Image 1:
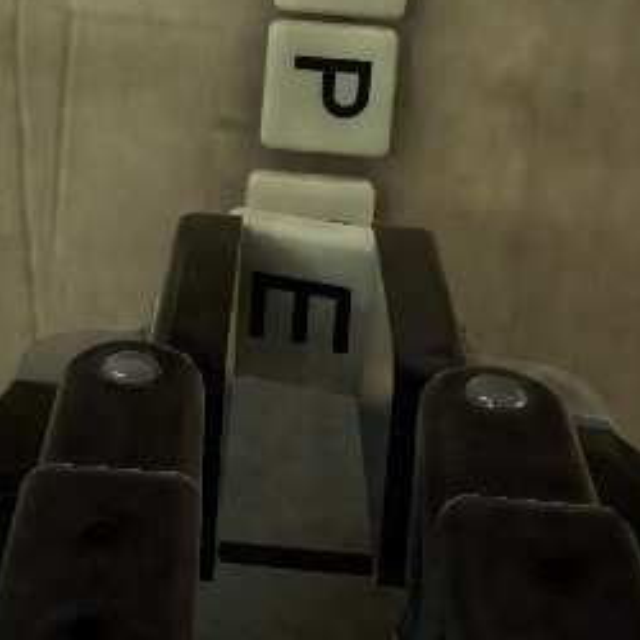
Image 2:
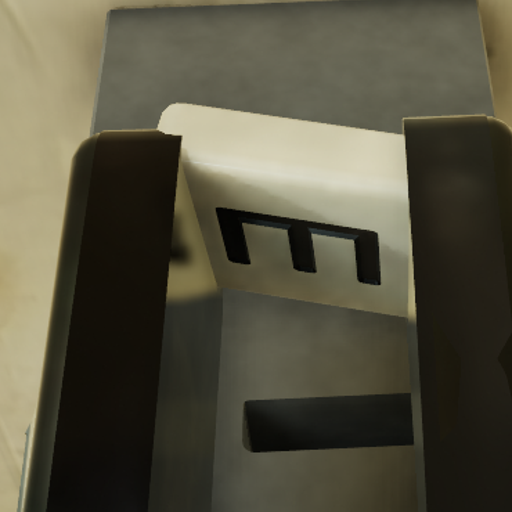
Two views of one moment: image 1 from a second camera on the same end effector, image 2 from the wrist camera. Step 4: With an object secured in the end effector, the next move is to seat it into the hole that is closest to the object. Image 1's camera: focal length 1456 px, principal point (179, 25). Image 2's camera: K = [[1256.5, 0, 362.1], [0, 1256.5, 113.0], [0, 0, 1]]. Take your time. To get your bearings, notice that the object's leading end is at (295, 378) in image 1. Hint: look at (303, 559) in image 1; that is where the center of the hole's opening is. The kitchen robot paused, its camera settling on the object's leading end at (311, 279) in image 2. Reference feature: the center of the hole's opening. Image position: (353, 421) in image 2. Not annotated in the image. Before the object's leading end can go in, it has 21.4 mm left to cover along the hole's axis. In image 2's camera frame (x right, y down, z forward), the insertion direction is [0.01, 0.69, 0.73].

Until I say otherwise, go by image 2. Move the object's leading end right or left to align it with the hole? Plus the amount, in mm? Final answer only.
Right, 2.8 mm
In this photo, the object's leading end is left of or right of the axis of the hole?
Left
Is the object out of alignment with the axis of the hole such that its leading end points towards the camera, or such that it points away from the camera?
Away
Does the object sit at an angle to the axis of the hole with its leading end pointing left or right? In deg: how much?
Right, 1 degree
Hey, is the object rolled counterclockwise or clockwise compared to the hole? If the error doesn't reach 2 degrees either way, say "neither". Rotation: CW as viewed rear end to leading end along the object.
Clockwise
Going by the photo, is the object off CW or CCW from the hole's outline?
It's off 13° CW.
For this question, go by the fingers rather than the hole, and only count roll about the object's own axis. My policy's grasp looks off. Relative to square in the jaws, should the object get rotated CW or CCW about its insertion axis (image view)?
CCW
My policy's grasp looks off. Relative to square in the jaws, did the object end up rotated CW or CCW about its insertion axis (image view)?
CW
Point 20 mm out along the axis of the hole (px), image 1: (319, 393)
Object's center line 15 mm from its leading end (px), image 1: (305, 258)
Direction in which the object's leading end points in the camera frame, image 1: [-0.05, 0.96, 0.29]
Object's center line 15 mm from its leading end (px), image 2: (297, 178)
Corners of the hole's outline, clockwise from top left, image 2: (243, 400), (461, 390), (467, 442), (241, 453)
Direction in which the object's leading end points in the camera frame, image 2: [0.03, 0.56, 0.83]
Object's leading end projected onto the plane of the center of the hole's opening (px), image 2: (322, 422)
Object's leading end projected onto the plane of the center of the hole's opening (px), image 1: (279, 556)
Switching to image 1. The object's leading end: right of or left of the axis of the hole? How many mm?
Left, 2.8 mm
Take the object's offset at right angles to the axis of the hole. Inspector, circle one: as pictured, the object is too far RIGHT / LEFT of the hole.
Left
